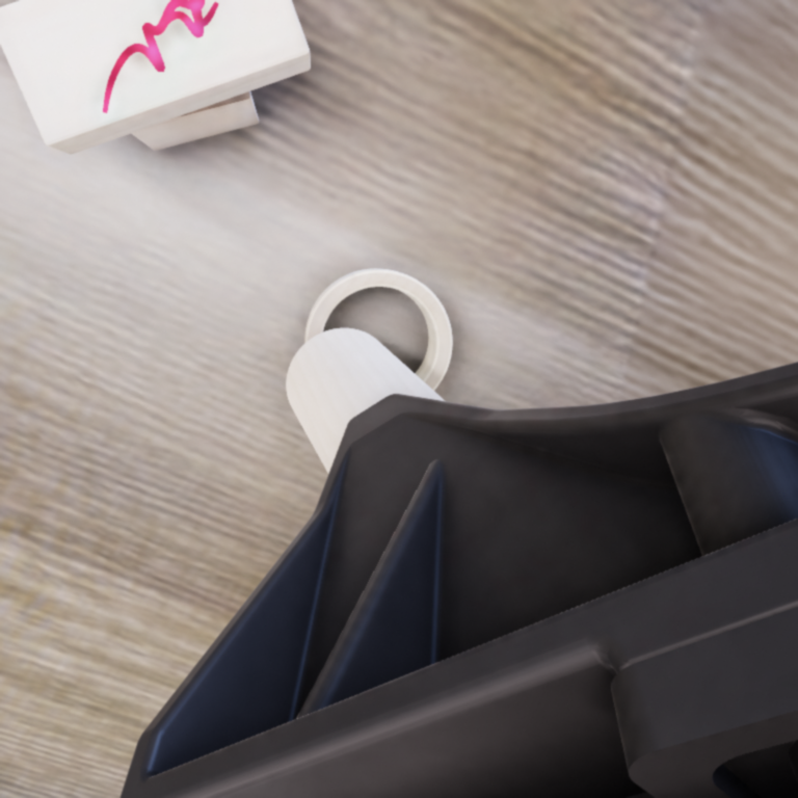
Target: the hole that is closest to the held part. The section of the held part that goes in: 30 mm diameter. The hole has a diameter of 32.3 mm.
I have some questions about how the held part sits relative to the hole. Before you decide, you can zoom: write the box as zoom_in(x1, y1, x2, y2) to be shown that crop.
zoom_in(140, 250, 510, 620)
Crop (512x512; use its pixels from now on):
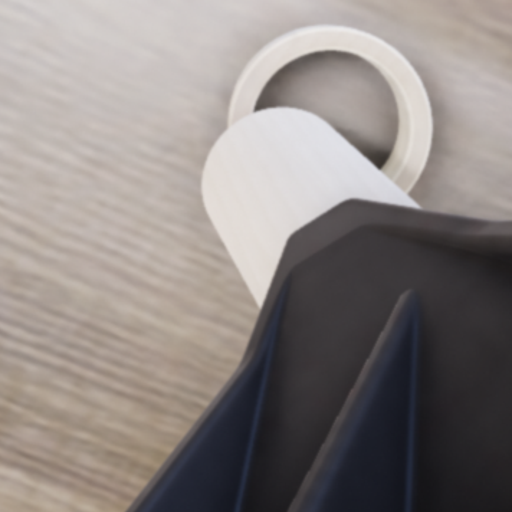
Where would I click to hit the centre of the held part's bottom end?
[277, 181]
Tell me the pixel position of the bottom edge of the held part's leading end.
[275, 251]
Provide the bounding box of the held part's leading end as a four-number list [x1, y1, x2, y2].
[201, 107, 349, 251]
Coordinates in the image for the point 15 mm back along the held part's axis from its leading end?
[298, 207]
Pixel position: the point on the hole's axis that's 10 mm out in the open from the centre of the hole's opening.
[336, 136]
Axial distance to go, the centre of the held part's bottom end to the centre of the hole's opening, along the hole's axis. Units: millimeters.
Unclear when looking along the axis: probably 0 to 14 mm. A side view would settle it.
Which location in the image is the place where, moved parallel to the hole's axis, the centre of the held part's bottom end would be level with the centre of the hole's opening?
[275, 173]
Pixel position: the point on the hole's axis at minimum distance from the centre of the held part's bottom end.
[335, 135]
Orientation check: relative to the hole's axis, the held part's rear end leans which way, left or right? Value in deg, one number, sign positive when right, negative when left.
+13
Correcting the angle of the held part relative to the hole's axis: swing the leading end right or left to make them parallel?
right
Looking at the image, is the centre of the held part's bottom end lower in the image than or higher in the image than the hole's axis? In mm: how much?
lower, 9 mm
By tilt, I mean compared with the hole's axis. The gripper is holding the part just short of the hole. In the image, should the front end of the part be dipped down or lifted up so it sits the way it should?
down
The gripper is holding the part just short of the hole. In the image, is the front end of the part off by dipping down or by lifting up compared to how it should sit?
up
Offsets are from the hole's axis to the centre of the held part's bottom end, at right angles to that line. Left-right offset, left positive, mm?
12 mm
